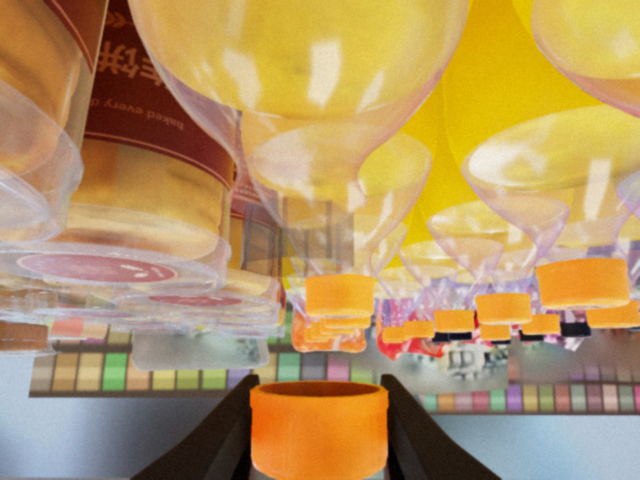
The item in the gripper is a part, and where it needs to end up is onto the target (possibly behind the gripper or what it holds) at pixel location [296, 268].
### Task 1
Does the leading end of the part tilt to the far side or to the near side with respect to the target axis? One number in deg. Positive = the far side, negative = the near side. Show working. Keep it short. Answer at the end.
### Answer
If it were straight, the part would be seen about 94° from end-on
It's seen about 97° from end-on
Its tail end leans 97 - 94 = 3° to the far side, so its leading end points to the near side
Answer: -3
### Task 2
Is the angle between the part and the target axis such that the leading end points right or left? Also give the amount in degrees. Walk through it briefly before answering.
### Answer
Leading end at (319, 388)
10 mm back along its center line: (319, 434)
If it were straight, that would be at (319, 435)
The difference has a component of 0.1 px right
At about 4.45 px/mm, that's 0.1 / 4.45 = 0.0 mm
Its tail end leans asin(0.0 / 10) = 0° that way
Answer: 0°
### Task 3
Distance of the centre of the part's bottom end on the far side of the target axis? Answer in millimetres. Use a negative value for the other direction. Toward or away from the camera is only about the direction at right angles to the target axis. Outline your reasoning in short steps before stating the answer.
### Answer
Leading end at (319, 388), target at (296, 268)
Gap along the axis ≈ 26.4 mm
Pushed straight on, it lands at (320, 275)
Its miss has a component of 6.5 px to the far side
Scale that way ≈ 0.79 px/mm
Offset = 6.5 / 0.79 = 8.2 mm
Answer: 8.2
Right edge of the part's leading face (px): (387, 388)
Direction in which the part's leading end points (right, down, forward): [0.00, -0.98, 0.20]
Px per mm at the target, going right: 4.4
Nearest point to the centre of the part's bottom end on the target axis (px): (293, 390)
